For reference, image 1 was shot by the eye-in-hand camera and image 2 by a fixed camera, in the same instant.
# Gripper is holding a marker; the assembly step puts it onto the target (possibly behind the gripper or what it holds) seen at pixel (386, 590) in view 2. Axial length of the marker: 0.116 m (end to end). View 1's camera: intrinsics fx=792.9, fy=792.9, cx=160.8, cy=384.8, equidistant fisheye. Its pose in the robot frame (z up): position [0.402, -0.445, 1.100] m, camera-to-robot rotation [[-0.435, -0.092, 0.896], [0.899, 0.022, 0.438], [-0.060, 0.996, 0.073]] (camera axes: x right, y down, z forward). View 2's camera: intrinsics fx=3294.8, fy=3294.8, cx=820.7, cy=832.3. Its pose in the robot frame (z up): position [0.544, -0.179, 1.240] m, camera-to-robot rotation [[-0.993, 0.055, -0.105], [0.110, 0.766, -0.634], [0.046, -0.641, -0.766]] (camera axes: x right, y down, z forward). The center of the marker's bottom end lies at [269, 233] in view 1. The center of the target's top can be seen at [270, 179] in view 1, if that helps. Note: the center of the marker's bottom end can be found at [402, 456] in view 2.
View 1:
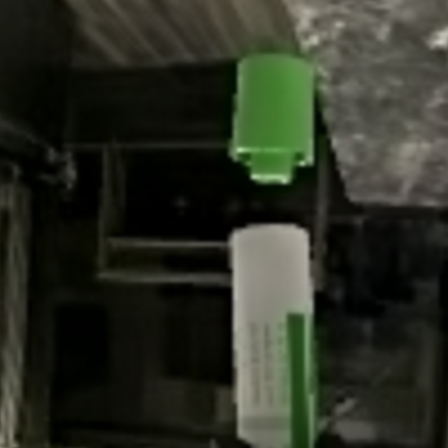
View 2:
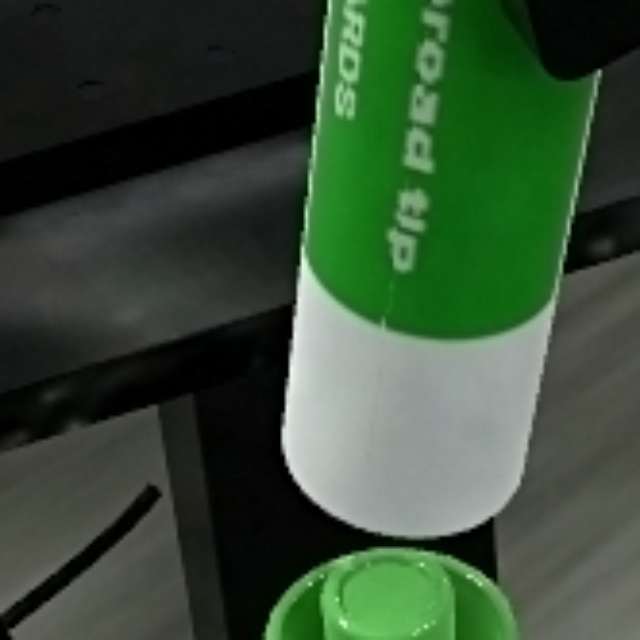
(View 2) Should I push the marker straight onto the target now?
No. Swing the marker's tail end 9 degrees to the left, pivoting on its leading end. Shift the marker 1.8 mm to the left. Then guide it straight on.
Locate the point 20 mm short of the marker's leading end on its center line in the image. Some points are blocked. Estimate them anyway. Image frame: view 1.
[273, 323]
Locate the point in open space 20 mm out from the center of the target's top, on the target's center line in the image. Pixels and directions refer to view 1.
[266, 267]
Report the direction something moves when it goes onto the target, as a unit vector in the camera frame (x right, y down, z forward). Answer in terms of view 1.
[0.06, -1.00, -0.07]
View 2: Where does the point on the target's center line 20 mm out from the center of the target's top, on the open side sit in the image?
[370, 387]
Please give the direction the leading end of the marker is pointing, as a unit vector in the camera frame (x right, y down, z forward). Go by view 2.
[-0.20, 0.63, 0.75]
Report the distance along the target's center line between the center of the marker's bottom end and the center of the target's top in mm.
12.5 mm
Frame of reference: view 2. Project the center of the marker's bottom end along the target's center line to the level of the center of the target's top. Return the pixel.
[411, 581]
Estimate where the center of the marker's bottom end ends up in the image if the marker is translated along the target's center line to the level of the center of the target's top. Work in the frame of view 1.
[272, 177]
